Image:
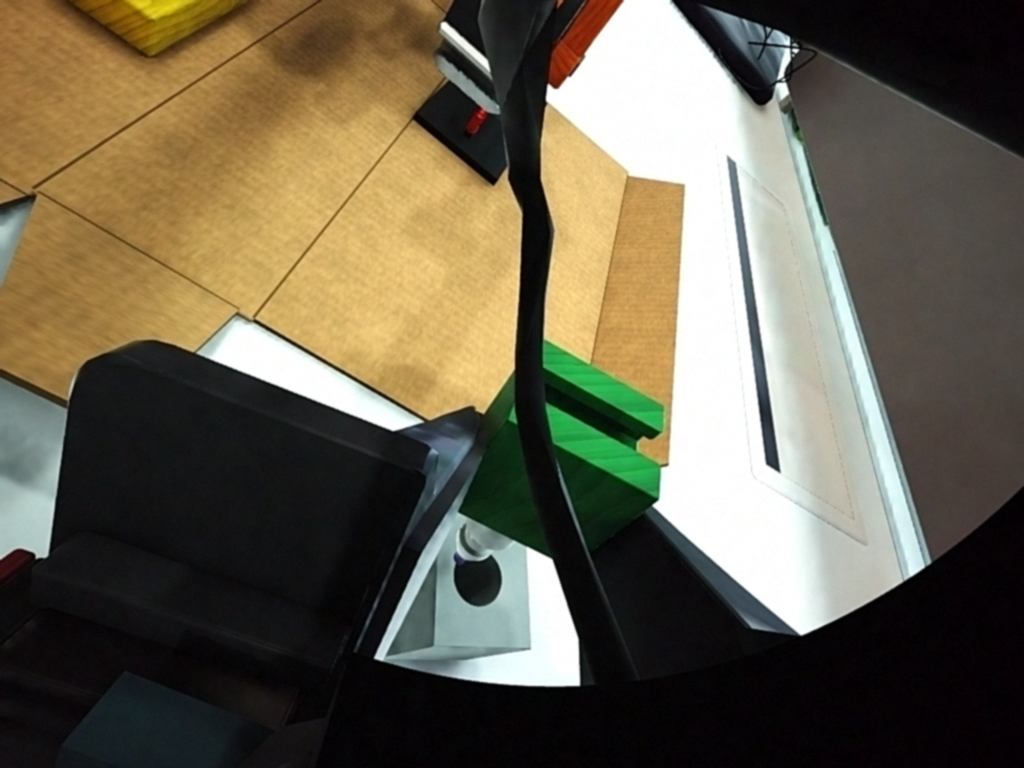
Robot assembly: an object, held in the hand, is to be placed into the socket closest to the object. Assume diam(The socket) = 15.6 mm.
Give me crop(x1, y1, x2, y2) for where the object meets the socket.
crop(320, 400, 610, 690)
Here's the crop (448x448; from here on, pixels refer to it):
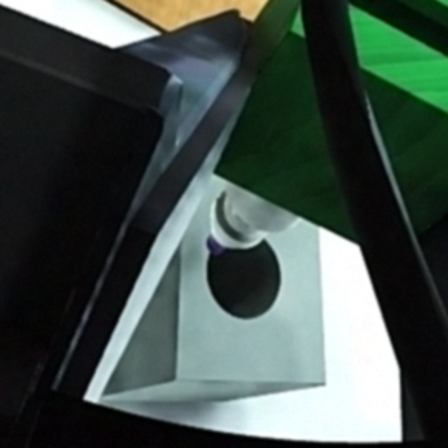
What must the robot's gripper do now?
Swing the object's tail end 12 deg toward the bottom of the picture and 4 deg to the far side, pivoting on its leading end. Move the object 6.2 mm toward the bottom of the picture and 6.4 mm to the far side. Then slide it straight in.
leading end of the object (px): x=212, y=247
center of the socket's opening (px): x=244, y=273
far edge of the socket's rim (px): x=277, y=259
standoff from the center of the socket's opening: 3.1 mm
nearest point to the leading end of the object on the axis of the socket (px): x=253, y=270
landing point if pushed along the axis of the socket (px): x=204, y=250
